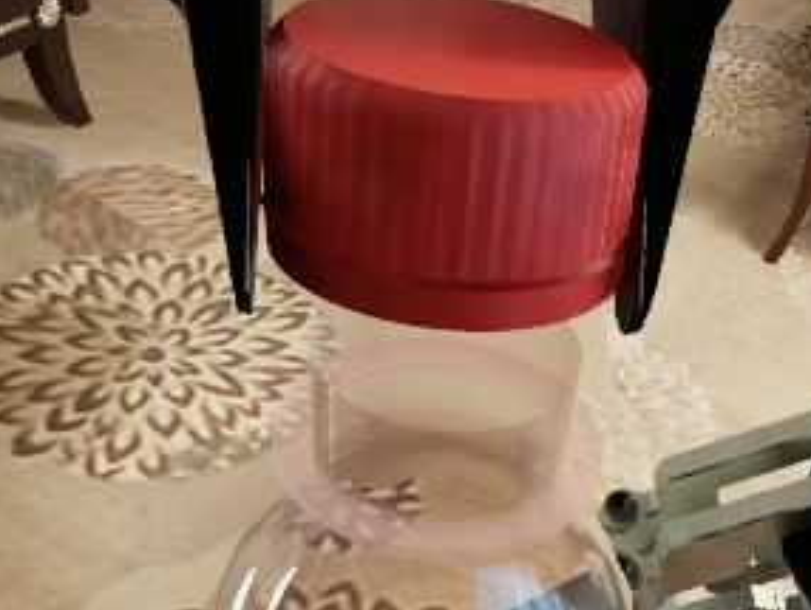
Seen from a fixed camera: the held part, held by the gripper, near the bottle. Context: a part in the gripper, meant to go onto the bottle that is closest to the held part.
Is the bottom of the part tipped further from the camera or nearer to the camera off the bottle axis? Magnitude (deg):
Nearer, 7°
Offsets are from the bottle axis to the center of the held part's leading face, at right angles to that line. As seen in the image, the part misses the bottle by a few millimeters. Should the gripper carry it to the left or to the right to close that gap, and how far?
To the right, 0.8 mm
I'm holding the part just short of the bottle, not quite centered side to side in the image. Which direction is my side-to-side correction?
Rightward.
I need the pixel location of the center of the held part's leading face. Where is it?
(447, 247)
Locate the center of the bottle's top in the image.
(441, 433)
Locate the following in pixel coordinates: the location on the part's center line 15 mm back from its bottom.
(459, 72)
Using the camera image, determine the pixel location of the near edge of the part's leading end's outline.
(440, 330)
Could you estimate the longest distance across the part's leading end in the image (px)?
358 px
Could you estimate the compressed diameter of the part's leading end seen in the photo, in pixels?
149 px
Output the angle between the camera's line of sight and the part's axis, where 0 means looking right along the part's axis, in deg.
66°
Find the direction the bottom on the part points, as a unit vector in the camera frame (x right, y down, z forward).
[-0.15, 0.78, 0.60]
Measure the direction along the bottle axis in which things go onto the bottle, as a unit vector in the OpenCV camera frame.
[-0.16, 0.70, 0.70]
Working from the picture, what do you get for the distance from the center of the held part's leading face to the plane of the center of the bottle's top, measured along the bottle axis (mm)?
20.9 mm
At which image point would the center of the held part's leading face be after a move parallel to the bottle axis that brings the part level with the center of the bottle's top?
(433, 433)
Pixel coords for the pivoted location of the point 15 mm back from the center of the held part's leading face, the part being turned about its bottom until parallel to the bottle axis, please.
(460, 81)
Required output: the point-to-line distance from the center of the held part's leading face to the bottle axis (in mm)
0.8 mm
